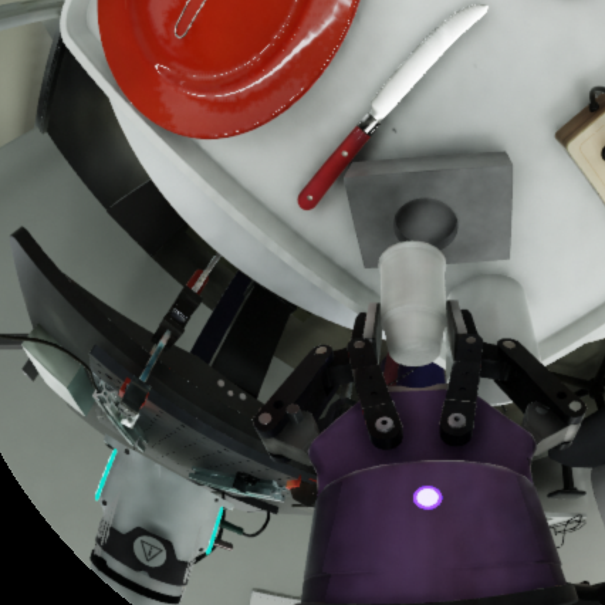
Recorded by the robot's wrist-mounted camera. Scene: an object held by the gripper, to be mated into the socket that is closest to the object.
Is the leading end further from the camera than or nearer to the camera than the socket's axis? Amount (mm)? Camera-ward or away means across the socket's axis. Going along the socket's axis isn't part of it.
further, 10 mm
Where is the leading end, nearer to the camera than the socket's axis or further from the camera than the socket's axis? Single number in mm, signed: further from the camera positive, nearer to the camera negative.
10
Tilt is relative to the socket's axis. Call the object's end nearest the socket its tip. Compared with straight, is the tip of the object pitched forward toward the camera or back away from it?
The tip is pitched forward toward the camera.
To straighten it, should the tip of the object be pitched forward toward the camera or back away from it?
The tip should be pitched back away from the camera.
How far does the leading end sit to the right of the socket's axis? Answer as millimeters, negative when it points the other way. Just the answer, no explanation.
-7
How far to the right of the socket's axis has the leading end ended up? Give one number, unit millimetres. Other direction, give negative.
-7
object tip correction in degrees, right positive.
5
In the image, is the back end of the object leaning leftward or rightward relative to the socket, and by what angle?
Rightward, 5°
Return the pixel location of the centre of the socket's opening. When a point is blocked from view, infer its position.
[425, 226]
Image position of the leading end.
[412, 264]
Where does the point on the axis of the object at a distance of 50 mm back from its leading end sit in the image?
[414, 327]
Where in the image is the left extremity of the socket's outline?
[393, 224]
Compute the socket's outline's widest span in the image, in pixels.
65 px
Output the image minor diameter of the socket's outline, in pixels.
54 px
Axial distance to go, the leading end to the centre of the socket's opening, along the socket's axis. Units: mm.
34 mm
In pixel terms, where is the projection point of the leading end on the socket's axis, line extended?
[424, 254]
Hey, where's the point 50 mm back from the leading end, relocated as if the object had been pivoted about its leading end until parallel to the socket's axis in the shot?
[407, 319]
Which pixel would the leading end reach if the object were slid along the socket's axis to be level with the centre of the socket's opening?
[414, 236]
